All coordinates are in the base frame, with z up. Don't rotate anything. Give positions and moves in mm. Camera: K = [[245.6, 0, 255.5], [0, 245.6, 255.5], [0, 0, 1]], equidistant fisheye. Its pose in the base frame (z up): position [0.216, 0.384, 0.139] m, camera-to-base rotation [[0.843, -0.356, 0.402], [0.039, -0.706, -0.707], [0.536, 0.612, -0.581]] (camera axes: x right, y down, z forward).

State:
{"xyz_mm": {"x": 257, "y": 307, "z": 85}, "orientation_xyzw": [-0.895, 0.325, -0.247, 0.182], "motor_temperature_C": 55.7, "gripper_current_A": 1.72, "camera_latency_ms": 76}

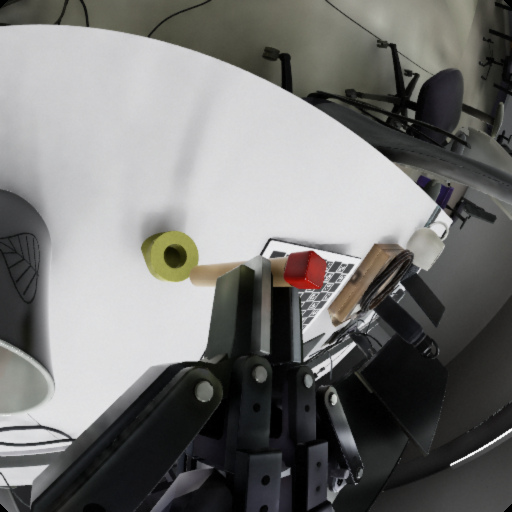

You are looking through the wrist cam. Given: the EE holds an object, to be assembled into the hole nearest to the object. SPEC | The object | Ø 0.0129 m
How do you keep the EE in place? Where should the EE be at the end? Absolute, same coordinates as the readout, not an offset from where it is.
{"x": 257, "y": 307, "z": 85}
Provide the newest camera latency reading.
76 ms
